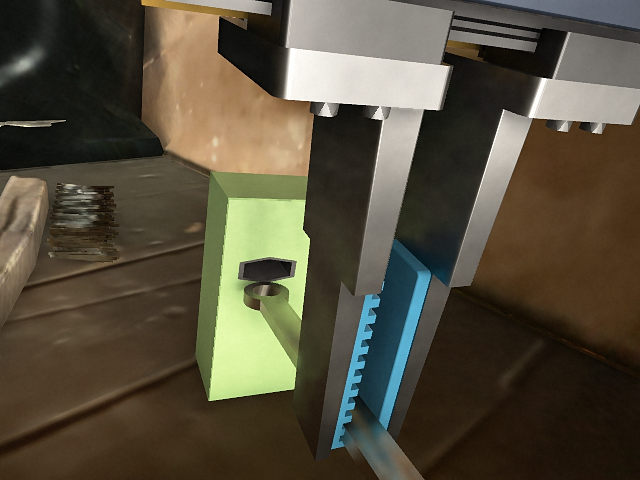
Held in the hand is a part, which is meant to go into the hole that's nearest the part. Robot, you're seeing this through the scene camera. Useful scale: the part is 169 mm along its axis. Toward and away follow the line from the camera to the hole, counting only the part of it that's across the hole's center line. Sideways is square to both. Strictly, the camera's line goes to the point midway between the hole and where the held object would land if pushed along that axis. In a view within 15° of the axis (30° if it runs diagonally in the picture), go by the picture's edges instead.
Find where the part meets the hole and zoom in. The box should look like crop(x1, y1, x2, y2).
crop(190, 230, 340, 380)
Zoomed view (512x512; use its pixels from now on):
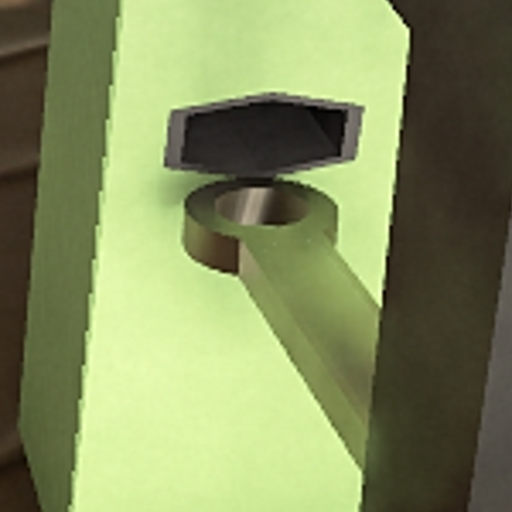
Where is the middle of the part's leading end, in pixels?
(239, 195)
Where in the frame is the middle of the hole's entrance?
(265, 136)
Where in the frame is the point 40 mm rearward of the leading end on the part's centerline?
(359, 366)
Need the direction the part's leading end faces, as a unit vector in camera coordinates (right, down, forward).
[-0.38, -0.32, 0.87]
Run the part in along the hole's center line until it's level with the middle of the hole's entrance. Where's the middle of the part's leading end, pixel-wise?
(233, 183)
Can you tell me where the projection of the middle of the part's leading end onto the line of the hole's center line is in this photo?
(272, 146)
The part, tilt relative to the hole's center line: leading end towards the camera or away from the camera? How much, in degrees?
away, 4.9 degrees
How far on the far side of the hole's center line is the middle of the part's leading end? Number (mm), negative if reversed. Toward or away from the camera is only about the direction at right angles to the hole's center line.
3
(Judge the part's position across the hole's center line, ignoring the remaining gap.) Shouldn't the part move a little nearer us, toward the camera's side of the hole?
Yes
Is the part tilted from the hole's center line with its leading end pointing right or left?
left
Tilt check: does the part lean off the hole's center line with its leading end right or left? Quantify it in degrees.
left, 2.5 degrees
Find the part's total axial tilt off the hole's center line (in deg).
5.5 degrees
